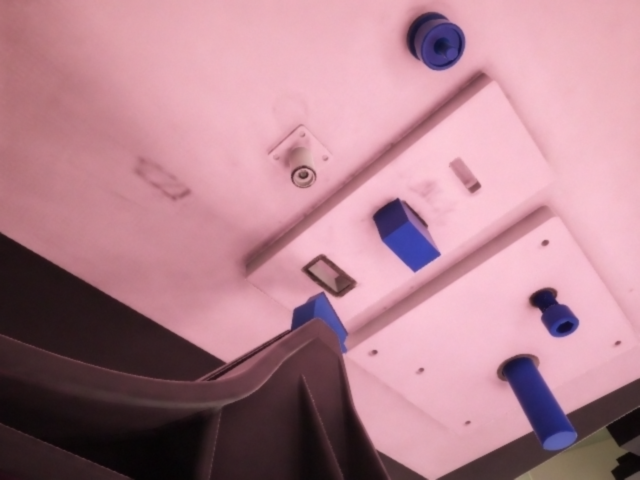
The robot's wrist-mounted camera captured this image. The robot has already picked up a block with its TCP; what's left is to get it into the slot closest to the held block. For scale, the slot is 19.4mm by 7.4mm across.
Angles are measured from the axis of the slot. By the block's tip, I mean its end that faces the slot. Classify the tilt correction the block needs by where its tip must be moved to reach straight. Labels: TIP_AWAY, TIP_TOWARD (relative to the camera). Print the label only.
TIP_TOWARD
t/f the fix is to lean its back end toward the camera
false
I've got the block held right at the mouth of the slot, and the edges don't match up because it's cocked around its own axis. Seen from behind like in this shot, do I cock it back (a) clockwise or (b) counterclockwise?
b
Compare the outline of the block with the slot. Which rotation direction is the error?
Clockwise
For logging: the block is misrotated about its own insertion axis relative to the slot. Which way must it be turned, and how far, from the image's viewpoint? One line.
counterclockwise 9 degrees
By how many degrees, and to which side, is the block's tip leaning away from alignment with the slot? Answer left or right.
18 degrees, right
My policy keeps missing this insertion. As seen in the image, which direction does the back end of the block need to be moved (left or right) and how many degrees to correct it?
Right, 18 degrees
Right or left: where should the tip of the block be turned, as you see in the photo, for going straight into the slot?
left
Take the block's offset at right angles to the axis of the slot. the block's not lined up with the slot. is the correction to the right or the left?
to the right
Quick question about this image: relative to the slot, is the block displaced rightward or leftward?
It's displaced leftward.
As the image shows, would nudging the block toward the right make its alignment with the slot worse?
No
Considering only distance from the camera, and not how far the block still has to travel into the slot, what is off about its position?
It is too close to the camera
